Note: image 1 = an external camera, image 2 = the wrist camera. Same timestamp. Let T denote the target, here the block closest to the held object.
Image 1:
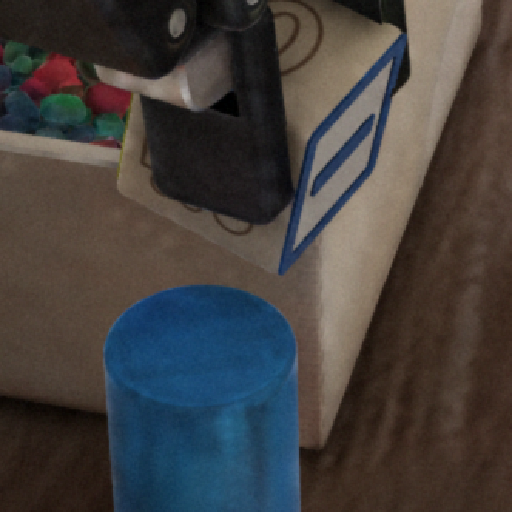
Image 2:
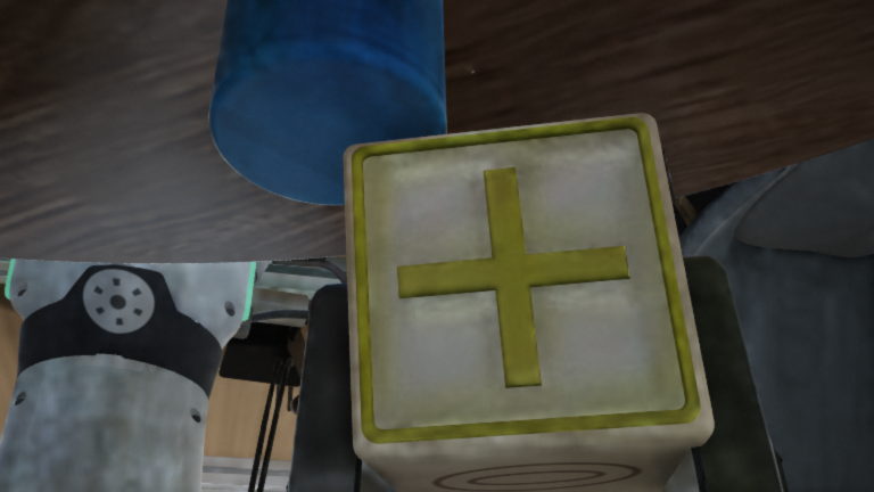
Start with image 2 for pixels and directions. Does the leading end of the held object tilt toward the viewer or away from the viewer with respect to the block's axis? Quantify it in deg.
9° toward

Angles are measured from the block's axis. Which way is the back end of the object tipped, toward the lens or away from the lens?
Away from the lens

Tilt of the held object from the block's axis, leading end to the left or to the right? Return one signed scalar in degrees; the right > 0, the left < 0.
-1

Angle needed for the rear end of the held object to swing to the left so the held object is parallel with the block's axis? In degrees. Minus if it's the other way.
1

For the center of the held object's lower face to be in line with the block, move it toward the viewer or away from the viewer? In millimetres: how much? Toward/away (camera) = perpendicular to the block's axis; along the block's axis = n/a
8 mm away

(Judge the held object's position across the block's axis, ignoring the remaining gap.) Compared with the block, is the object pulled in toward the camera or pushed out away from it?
Pulled in
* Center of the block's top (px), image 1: [200, 344]
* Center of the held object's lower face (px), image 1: [244, 181]
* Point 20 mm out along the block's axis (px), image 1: [195, 245]
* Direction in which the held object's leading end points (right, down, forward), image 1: [-0.14, 0.69, 0.71]
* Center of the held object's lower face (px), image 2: [504, 196]
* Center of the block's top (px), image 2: [328, 139]
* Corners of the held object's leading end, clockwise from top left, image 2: [337, 134], [657, 102], [633, 243], [395, 263]
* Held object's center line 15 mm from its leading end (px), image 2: [514, 328]
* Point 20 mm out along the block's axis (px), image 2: [320, 276]
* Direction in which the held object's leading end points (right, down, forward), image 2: [-0.03, -0.91, 0.41]
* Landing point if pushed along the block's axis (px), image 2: [496, 93]
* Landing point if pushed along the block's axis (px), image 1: [246, 255]
